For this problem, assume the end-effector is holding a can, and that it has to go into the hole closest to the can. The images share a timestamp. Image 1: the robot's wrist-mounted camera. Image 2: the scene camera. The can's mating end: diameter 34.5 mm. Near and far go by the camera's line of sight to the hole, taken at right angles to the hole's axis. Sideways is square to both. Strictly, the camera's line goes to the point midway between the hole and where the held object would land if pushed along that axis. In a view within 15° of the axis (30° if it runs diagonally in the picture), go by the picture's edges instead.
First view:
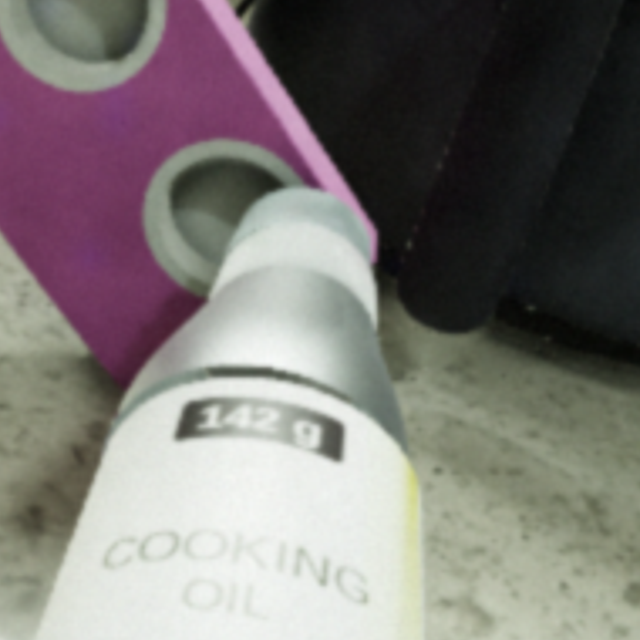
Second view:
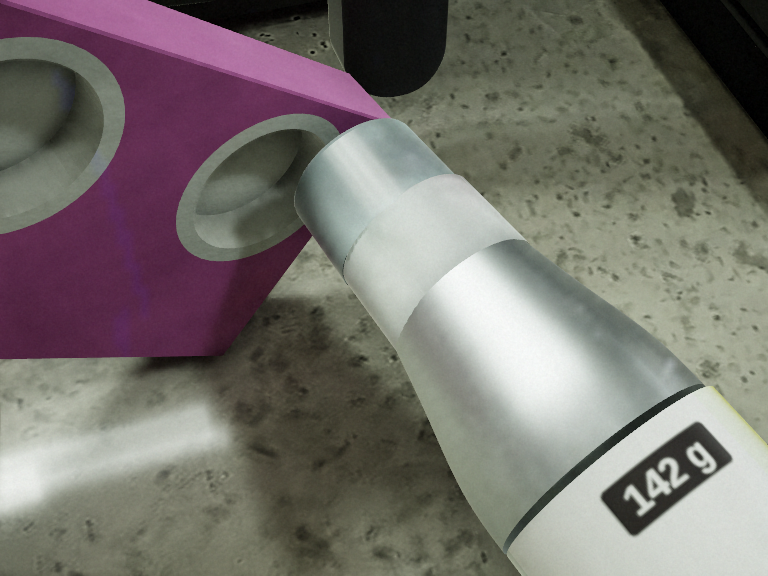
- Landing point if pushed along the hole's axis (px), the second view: (332,148)
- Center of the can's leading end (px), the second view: (351,169)
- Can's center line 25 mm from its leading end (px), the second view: (414,243)
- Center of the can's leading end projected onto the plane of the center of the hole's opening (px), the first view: (306,234)
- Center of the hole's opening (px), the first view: (229,225)
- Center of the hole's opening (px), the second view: (263,191)
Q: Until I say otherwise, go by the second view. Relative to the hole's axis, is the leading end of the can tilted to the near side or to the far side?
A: Near side
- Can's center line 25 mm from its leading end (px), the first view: (293,300)
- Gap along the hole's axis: 8.0 mm
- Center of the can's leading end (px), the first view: (303,247)
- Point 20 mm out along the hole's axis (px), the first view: (216,258)
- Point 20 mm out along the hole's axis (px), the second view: (309,248)
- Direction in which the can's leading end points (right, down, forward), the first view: [0.01, -0.42, 0.91]
